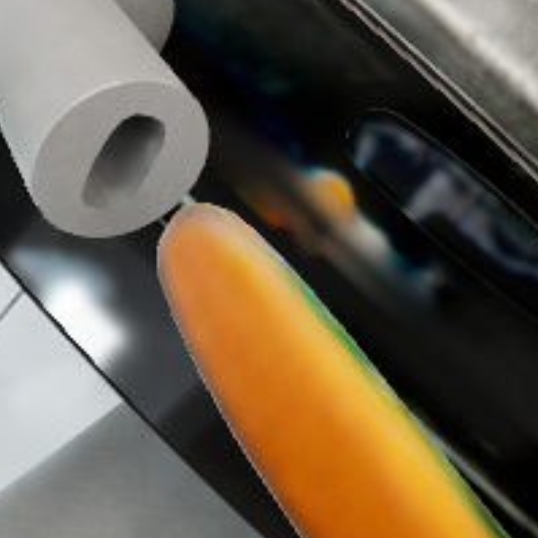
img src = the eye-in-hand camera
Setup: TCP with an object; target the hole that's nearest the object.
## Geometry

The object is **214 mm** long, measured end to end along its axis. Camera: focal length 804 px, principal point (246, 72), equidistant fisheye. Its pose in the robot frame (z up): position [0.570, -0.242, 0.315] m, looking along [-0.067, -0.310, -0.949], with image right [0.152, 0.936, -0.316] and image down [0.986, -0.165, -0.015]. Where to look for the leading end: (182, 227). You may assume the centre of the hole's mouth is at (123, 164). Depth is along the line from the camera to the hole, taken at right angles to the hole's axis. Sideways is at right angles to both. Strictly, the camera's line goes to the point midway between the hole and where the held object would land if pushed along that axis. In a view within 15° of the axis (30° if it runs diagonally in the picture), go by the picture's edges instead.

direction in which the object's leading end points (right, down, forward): [-0.47, -0.49, 0.74]
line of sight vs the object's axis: 48.4°
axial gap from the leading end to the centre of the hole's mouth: 22.2 mm
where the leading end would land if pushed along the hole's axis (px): (119, 133)

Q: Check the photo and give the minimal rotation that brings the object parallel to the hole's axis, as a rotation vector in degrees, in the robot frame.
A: [-1, 1, 0]

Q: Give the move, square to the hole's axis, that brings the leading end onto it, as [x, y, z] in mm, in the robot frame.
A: [4.7, -1.8, -3.3]

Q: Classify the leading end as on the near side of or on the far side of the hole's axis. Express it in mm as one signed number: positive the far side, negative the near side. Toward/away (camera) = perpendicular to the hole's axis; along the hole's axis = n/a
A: -5.6
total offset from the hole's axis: 6.0 mm
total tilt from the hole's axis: 0.8°
